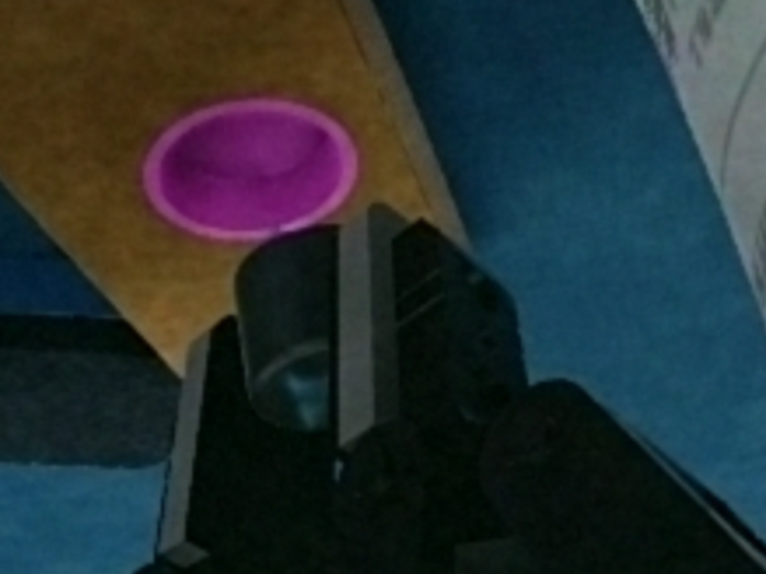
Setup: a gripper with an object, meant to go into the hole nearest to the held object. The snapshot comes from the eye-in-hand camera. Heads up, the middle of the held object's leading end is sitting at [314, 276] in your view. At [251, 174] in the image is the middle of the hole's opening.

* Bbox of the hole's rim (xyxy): [158, 110, 342, 231]
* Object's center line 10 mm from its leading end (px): [326, 337]
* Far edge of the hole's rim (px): [259, 230]
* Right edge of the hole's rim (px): [343, 164]
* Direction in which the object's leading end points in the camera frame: [-0.13, -0.82, 0.56]
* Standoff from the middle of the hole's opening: 21.7 mm
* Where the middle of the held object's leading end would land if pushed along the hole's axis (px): [298, 156]
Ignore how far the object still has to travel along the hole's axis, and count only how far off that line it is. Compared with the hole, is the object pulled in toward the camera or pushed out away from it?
Pulled in
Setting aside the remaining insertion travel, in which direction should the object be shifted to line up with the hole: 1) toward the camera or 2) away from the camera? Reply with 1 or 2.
2
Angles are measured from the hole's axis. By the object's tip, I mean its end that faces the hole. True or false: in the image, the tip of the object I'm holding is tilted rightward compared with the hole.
False
